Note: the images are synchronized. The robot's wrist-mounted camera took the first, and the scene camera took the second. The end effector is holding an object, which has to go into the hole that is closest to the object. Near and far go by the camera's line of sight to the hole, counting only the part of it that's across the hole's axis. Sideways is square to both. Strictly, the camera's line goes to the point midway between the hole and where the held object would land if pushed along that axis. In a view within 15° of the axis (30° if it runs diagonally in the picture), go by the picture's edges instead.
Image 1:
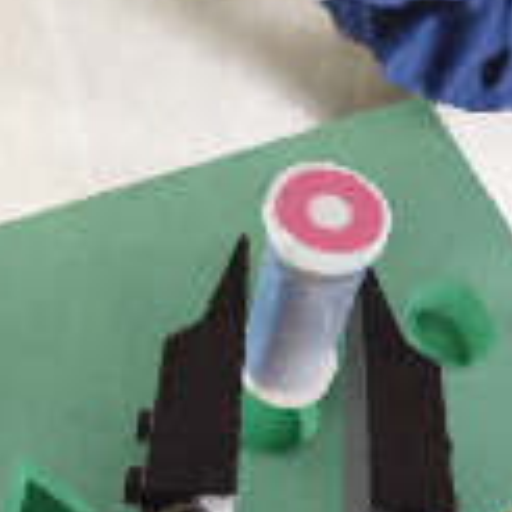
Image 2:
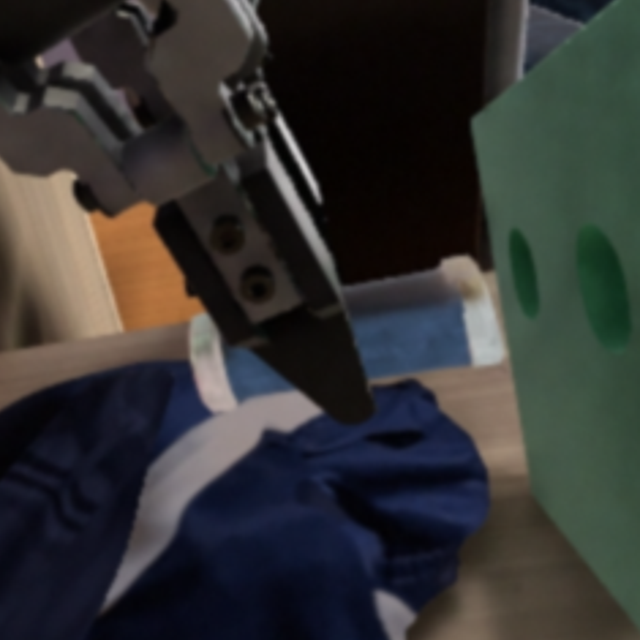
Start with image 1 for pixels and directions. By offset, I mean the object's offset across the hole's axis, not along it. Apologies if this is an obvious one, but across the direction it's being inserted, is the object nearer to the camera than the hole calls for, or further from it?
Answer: further
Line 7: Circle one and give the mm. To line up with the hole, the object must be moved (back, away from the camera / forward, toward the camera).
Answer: Forward, toward the camera, 2 mm
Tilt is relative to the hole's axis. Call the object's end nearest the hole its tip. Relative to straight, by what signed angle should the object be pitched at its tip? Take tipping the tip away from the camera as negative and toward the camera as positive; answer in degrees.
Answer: -7°
